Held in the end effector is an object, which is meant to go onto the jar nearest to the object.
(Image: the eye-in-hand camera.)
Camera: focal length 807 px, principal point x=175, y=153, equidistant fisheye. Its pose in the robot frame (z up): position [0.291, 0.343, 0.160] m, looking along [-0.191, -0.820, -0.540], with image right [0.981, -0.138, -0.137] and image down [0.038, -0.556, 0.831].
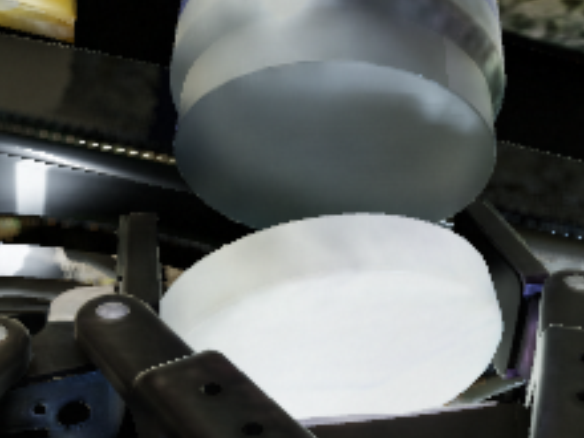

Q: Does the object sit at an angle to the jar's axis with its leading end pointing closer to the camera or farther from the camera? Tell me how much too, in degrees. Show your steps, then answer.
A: Leading end at x=324, y=324
10 mm back along its center line: x=332, y=369
If it were straight, that would be at x=320, y=373
The difference has a component of 3.0 px closer to the camera
At about 1.69 px/mm, that's 3.0 / 1.69 = 1.8 mm
Its rear end leans asin(1.8 / 10) = 10° that way, so its leading end points farther from the camera
Answer: 10° farther
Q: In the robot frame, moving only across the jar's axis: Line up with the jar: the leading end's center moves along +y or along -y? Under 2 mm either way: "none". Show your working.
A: Move right ≈ 0.5 mm, along [1.00, 0.00, 0.00]
Move farther from the camera ≈ -23.1 mm, along [0.00, -1.00, 0.00]
y: 0.5 × 0.0 + -23.1 × -1.0 = 23.1 mm
Answer: +y
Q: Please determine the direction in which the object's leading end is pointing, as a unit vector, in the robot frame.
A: [-0.20, -0.18, -0.96]
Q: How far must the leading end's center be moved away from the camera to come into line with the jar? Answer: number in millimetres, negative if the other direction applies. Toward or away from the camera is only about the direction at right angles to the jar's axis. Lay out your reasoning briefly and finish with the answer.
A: Leading end at x=324, y=324, jar at x=334, y=168
Gap along the axis ≈ 20.6 mm
Pushed straight on, it lands at x=329, y=230
Its miss has a component of 61.4 px farther from the camera
Scale that way ≈ 2.66 px/mm
Offset = 61.4 / 2.66 = 23.1 mm
Answer: -23.1
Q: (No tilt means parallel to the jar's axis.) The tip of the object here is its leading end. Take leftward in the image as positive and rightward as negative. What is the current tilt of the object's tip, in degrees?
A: 12°
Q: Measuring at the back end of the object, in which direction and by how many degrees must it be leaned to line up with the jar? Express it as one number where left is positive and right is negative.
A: +12°
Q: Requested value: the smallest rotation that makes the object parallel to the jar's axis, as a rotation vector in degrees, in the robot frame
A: [10, -12, 0]
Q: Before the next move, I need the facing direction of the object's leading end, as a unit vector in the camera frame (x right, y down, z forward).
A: [-0.04, -0.71, 0.70]
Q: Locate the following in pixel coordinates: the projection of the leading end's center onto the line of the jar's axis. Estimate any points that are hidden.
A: x=329, y=273
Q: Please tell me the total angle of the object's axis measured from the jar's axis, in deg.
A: 16
